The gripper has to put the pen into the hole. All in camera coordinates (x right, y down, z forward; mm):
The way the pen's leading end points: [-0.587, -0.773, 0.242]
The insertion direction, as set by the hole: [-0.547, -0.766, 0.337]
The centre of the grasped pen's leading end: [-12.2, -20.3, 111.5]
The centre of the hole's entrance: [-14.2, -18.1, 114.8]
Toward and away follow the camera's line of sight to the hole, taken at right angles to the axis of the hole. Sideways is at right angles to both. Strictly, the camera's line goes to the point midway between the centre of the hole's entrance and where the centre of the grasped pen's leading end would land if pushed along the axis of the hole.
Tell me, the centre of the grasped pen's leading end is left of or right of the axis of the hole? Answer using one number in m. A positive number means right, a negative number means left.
+0.0030
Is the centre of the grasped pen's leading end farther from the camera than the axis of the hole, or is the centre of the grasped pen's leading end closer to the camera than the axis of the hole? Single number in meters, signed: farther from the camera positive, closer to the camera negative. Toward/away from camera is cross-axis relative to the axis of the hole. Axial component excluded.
-0.0034
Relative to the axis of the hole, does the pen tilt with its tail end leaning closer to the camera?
no
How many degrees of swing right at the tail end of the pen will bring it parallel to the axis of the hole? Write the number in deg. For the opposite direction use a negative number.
-2
